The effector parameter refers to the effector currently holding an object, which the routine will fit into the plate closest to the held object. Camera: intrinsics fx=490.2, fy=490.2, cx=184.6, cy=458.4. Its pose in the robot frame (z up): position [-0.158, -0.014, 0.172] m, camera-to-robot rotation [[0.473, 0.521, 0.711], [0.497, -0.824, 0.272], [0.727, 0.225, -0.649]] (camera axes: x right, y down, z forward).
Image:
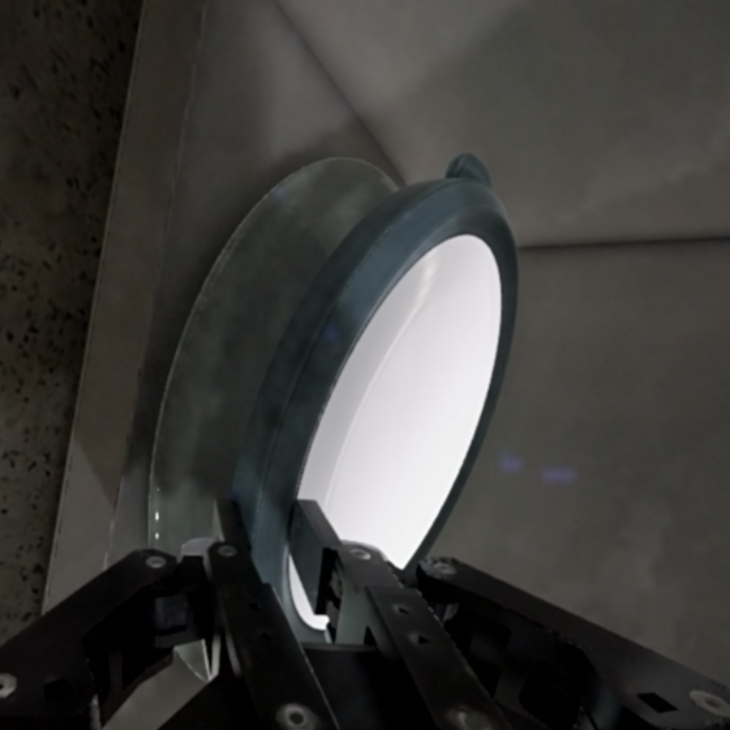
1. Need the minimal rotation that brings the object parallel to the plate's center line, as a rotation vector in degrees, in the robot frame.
[-7, -2, 0]
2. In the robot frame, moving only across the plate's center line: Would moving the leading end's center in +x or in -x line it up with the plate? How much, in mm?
13.8 mm +x
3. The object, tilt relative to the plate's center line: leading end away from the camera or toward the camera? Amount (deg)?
2 degrees away
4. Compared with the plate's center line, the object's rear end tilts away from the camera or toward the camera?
Toward
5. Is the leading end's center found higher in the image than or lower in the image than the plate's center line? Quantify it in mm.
11.2 mm higher
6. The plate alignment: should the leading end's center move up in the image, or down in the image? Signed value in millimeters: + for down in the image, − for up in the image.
11.2
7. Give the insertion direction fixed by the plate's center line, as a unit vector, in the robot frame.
[0.00, 0.00, -1.00]
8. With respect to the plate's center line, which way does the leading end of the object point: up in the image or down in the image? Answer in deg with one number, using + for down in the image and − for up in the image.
-7
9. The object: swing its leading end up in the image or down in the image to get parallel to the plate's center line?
Down
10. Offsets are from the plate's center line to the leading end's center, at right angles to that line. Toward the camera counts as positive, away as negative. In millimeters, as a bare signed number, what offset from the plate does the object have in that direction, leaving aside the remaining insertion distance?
9.5
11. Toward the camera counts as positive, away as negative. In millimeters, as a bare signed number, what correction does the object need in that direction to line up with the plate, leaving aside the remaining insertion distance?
-9.5
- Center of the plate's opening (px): (336, 445)
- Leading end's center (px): (386, 433)
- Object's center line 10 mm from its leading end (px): (406, 439)
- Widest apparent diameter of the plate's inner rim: 493 px
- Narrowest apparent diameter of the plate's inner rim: 225 px
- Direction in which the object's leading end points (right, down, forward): [-0.68, -0.34, 0.65]
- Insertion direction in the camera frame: [-0.73, -0.22, 0.65]
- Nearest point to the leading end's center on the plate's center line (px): (387, 457)
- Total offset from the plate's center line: 14.7 mm
